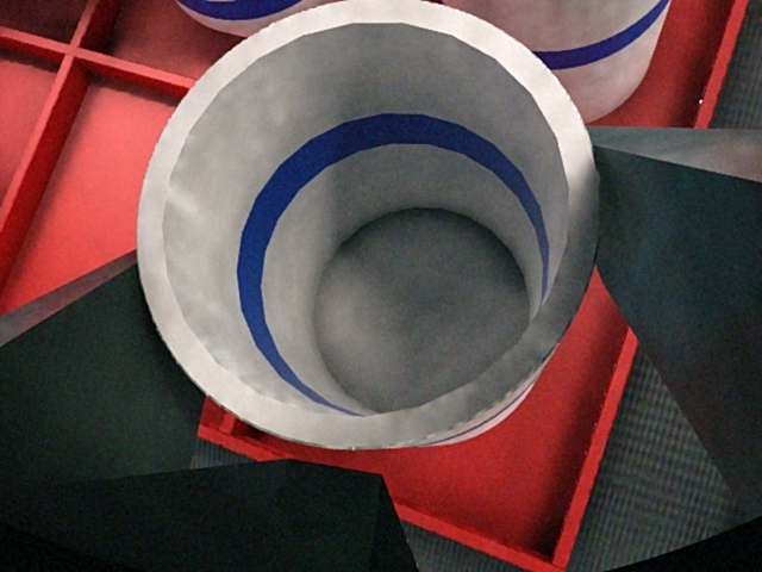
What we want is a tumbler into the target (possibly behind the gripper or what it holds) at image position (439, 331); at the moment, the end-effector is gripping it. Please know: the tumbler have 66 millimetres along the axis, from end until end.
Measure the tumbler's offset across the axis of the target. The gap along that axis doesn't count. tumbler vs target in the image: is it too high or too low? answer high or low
low
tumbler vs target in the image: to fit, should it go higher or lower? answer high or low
high
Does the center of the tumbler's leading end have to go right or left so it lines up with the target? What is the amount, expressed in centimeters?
0.22 cm left
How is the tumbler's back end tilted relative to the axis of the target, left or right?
Right
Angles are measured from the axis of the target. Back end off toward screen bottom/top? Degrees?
Toward screen top, 2°
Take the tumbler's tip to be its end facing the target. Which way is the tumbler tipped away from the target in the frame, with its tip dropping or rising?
dropping
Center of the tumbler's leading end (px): (427, 324)
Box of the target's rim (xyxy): [228, 131, 663, 564]
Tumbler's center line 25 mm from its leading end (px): (408, 293)
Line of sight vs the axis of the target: 12 degrees
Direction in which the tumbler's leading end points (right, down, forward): [0.17, 0.24, 0.96]
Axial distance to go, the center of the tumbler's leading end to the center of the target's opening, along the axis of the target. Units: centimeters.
Can't tell exactly when looking along the axis: about 2.00 to 3.90 cm. A look from the side would help.
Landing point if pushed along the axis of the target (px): (449, 345)
